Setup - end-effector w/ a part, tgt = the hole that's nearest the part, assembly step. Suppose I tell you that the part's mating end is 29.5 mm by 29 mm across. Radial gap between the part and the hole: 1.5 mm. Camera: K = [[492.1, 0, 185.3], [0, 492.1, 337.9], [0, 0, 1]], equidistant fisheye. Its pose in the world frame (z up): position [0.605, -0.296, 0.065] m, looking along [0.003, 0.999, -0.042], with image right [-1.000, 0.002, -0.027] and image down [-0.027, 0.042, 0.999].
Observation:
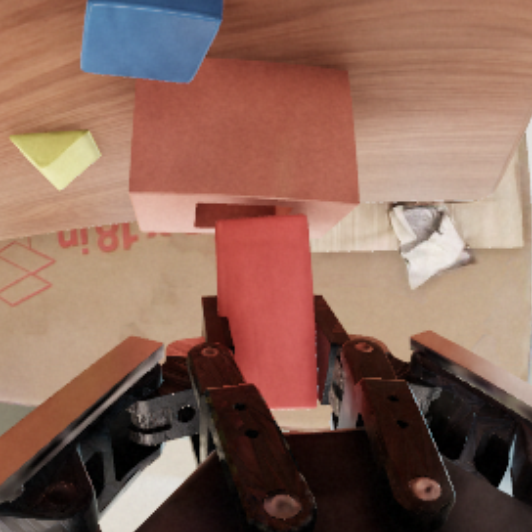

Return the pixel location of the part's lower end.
[263, 227]
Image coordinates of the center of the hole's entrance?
[239, 218]
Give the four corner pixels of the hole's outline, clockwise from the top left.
[196, 202], [293, 207], [275, 231], [193, 227]
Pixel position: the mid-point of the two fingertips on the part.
[259, 320]
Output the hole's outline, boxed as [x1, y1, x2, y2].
[193, 202, 293, 231]
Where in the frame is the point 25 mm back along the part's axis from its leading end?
[267, 300]
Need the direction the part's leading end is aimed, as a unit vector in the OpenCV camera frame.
[-0.03, -1.00, 0.05]
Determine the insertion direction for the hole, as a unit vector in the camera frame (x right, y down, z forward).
[0.03, -1.00, 0.04]
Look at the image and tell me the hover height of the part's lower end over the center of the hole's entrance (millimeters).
6 mm
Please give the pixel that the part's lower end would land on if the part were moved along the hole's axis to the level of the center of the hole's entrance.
[263, 210]
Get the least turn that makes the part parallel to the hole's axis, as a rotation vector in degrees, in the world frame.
[0, 3, 0]
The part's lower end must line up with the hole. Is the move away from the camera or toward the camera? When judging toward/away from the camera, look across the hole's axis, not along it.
Away
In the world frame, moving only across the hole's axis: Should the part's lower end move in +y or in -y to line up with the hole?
+y
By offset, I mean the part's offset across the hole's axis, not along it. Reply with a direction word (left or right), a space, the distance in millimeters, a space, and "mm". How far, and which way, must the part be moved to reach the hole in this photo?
left 8 mm
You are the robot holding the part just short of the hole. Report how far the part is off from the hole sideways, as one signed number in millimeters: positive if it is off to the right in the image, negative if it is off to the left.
+8 mm
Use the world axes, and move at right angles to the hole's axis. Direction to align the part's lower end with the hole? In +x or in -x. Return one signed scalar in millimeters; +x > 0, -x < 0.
7
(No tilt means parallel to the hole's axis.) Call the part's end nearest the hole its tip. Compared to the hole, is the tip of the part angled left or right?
Left.
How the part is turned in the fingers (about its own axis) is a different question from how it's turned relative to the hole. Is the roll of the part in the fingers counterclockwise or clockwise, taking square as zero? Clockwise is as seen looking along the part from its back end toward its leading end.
Counterclockwise
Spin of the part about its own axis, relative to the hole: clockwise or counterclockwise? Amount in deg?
Counterclockwise, 13 degrees
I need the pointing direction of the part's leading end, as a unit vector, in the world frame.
[0.06, 0.01, -1.00]
